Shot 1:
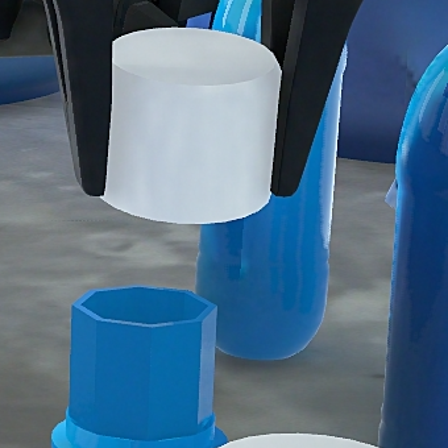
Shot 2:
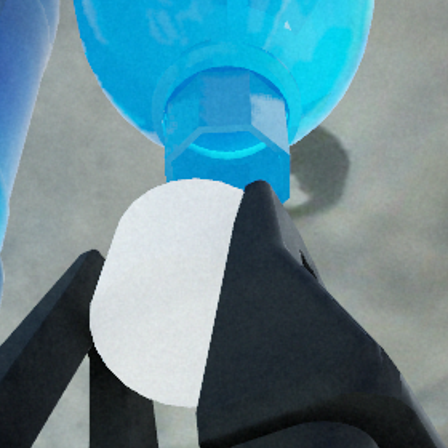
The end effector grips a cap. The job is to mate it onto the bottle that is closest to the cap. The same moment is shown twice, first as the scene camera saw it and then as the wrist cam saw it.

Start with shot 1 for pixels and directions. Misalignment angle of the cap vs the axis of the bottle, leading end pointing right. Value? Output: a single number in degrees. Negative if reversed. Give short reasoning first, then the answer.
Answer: Leading end at x=181, y=186
20 mm back along its center line: x=189, y=78
If it were straight, that would be at x=186, y=72
The difference has a component of 3.1 px right
At about 5.92 px/mm, that's 3.1 / 5.92 = 0.5 mm
Its tail end leans asin(0.5 / 20) = 1° that way, so its leading end points left
Answer: -1
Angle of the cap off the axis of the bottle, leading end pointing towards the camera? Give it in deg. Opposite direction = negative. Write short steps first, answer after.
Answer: Leading end at x=181, y=186
20 mm back along its center line: x=189, y=78
If it were straight, that would be at x=186, y=72
The difference has a component of 3.7 px closer to the camera
At about 1.07 px/mm, that's 3.7 / 1.07 = 3.5 mm
Its tail end leans asin(3.5 / 20) = 10° that way, so its leading end points farther from the camera
Answer: -10
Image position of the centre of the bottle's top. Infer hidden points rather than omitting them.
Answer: x=144, y=305
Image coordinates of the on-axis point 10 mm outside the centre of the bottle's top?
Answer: x=146, y=250
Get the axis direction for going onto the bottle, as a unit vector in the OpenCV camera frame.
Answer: [-0.02, 0.97, 0.26]
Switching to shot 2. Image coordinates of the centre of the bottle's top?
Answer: x=228, y=179
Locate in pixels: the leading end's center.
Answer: x=199, y=258
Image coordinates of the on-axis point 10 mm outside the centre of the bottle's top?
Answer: x=228, y=209
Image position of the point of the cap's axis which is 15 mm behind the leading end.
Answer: x=191, y=303
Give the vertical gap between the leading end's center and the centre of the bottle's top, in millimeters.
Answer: 21.5
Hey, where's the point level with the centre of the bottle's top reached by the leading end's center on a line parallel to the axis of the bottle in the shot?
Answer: x=200, y=188
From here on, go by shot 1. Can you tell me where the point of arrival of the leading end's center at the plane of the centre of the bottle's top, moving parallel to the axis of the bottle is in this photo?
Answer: x=176, y=306
